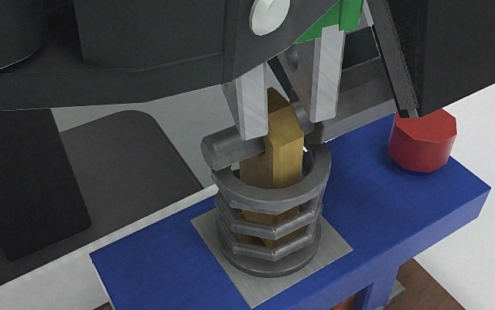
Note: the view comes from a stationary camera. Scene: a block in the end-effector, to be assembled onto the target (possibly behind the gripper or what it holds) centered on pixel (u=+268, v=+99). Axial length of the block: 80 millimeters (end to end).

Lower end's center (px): (269, 87)
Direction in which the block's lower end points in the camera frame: [0.05, 0.63, 0.78]
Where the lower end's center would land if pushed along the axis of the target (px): (269, 105)
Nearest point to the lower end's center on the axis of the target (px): (269, 81)
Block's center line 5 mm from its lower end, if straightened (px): (270, 67)

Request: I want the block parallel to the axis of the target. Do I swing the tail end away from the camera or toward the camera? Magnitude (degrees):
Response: Away, 6.4°

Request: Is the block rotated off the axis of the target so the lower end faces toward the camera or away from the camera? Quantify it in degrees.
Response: Away, 6.4°

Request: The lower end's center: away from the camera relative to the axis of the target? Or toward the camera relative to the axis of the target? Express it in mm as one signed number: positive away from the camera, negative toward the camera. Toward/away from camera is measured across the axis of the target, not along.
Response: -2.0

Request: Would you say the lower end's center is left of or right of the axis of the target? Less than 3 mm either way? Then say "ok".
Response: ok
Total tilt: 6.7°
